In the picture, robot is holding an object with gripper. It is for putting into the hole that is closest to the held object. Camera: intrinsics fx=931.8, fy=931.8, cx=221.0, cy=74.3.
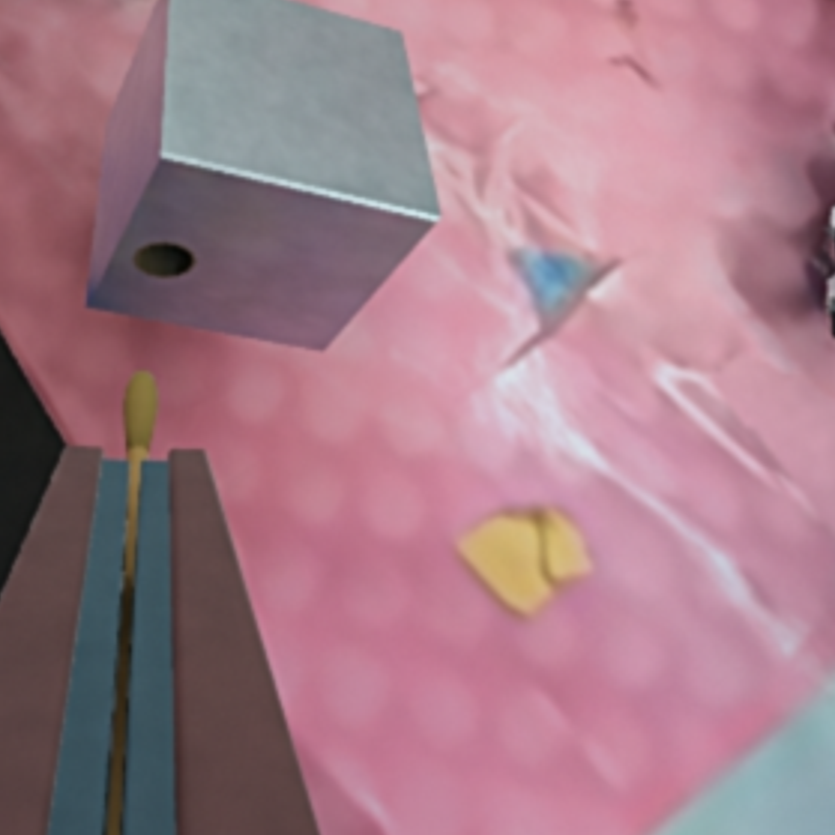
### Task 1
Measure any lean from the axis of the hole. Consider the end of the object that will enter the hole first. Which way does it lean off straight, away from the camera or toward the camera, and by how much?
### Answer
Away from the camera, 16°
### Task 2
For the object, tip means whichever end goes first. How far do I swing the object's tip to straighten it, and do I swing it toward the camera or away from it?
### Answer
16°, toward the camera
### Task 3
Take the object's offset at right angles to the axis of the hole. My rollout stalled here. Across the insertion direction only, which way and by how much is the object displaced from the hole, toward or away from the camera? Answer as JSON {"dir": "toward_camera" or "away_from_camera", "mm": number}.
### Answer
{"dir": "away_from_camera", "mm": 6}
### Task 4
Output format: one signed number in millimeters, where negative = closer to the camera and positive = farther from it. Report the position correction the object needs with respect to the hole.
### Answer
-6
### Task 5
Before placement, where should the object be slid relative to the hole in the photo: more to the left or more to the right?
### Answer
It should be slid more to the right.
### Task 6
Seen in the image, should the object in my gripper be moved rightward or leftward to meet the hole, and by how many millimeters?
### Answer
Rightward, 2 mm
